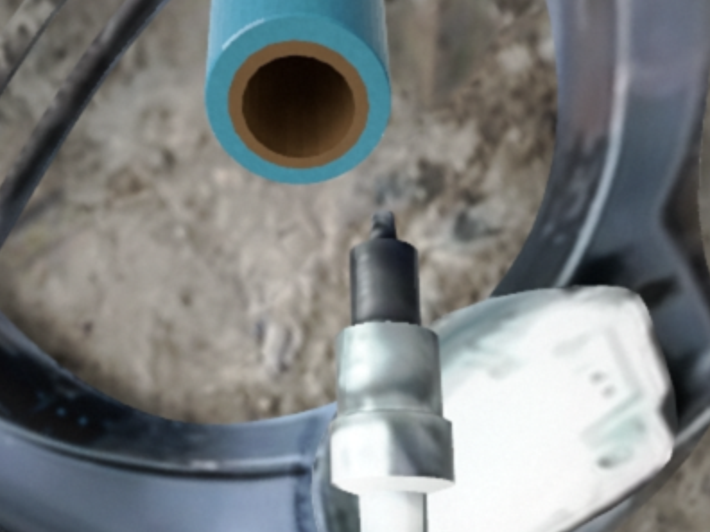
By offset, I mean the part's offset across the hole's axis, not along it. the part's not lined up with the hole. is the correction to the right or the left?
to the left

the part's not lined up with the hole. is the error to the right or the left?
to the right

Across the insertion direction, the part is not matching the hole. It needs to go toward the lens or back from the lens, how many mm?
Back from the lens, 0.9 mm.

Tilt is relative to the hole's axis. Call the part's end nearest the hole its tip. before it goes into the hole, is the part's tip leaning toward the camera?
yes

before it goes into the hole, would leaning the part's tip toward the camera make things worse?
yes

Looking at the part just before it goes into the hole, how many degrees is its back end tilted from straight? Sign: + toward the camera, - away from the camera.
-17.0°
